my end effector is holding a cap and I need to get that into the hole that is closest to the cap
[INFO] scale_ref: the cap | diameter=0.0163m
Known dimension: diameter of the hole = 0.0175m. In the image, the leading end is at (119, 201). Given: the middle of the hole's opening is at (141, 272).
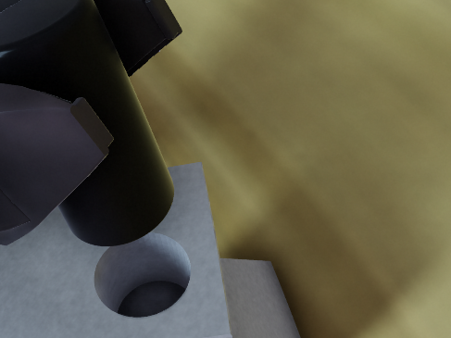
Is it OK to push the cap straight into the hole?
No. Tilt the cap's rear end 5° right and 4° toward the camera, pivoting on its leading end. Then guide it straight in.
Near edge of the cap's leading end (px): (133, 242)
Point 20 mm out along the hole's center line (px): (116, 201)
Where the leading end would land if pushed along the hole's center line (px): (143, 271)
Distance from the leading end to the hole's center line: 0.4 mm
